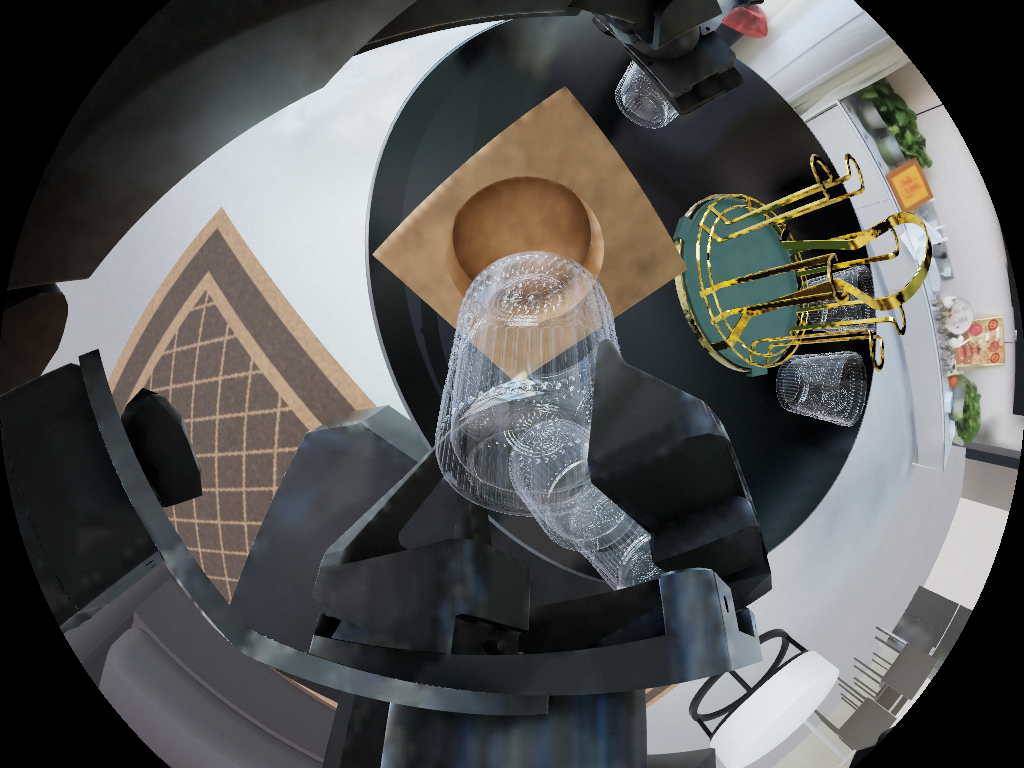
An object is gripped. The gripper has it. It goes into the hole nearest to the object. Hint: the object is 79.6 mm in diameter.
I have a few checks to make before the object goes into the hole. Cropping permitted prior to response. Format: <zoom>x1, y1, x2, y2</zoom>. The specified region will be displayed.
<zoom>280, 0, 810, 530</zoom>
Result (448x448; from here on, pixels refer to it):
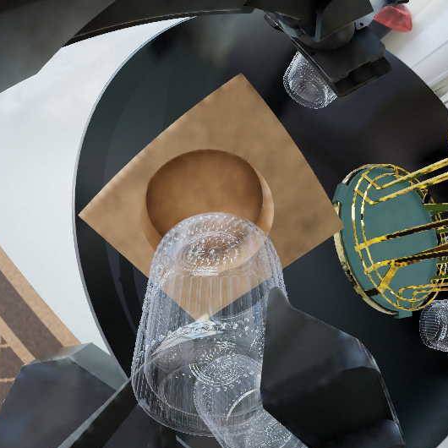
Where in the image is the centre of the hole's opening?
(207, 215)
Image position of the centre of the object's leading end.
(215, 270)
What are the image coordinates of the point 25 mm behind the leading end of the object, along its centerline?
(216, 293)
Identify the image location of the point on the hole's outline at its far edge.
(218, 272)
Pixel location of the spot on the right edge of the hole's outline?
(273, 205)
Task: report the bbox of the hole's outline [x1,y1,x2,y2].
[140, 149, 273, 273]
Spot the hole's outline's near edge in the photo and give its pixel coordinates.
(194, 150)
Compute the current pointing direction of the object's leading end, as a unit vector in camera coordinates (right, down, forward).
[0.05, -0.65, 0.76]
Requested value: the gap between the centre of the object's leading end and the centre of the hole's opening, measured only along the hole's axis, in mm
8 mm
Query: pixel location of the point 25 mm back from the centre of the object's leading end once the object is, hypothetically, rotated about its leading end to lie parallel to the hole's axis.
(219, 292)
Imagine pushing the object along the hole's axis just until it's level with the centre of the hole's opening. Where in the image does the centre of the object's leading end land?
(214, 265)
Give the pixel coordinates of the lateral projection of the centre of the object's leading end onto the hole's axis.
(208, 219)
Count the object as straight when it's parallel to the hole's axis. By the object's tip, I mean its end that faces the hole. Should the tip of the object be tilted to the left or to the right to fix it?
The tip should be tilted to the left.
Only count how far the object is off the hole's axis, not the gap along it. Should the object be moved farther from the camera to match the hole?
No
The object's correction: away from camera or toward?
Toward the camera.
